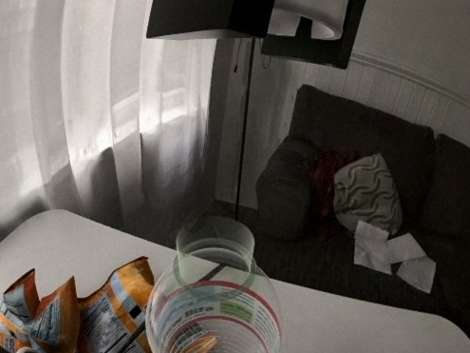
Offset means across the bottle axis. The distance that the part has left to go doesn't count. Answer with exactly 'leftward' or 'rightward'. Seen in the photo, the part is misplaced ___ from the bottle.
rightward
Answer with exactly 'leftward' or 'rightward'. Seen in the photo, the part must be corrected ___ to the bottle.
leftward
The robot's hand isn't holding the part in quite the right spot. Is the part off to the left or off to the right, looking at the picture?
It's off to the right.
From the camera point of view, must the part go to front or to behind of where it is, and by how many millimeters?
To behind, 5.7 mm
